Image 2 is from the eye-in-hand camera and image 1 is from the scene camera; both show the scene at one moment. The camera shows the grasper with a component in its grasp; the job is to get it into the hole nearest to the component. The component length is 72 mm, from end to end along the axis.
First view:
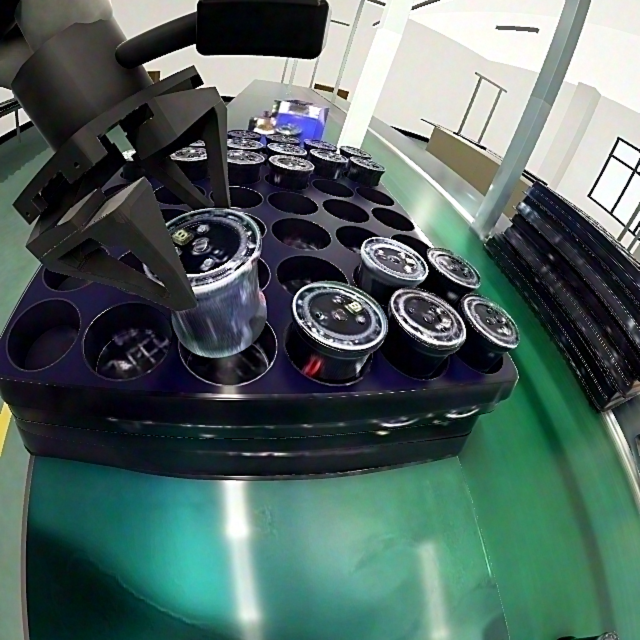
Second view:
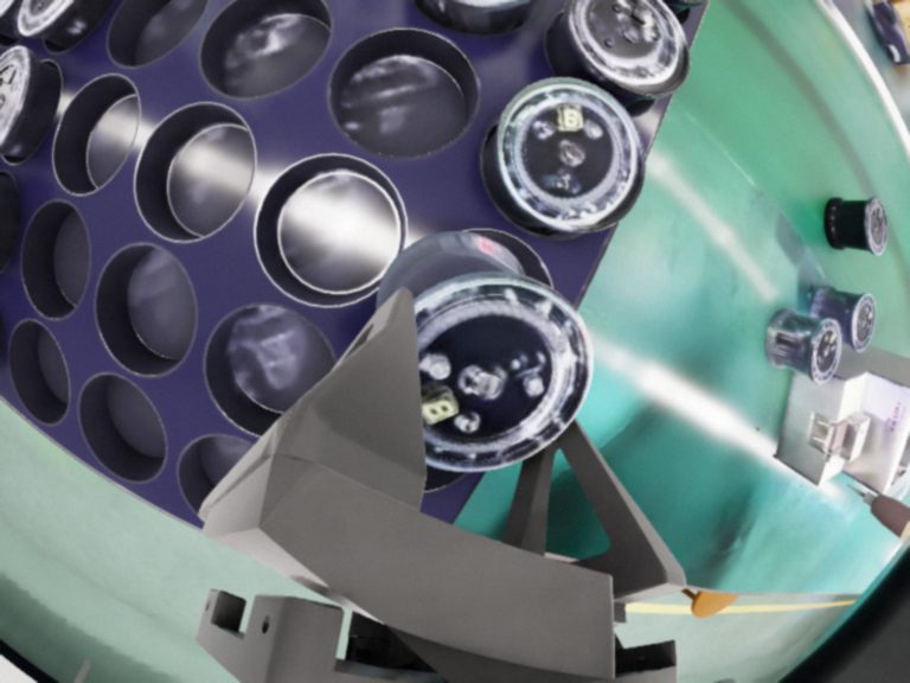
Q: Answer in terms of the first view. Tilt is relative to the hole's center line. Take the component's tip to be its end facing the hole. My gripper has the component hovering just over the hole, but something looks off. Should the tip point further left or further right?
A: Further left.
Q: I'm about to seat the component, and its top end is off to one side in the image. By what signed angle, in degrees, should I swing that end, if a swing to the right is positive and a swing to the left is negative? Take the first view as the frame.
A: 11°
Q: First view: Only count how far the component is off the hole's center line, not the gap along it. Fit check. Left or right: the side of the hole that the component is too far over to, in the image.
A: Left
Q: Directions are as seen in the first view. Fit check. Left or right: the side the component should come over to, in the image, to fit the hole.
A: Right
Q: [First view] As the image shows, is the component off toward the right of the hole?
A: No
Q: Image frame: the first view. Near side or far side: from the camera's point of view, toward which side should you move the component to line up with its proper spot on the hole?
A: Near side
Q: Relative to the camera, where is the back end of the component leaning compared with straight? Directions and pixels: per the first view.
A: Toward the camera
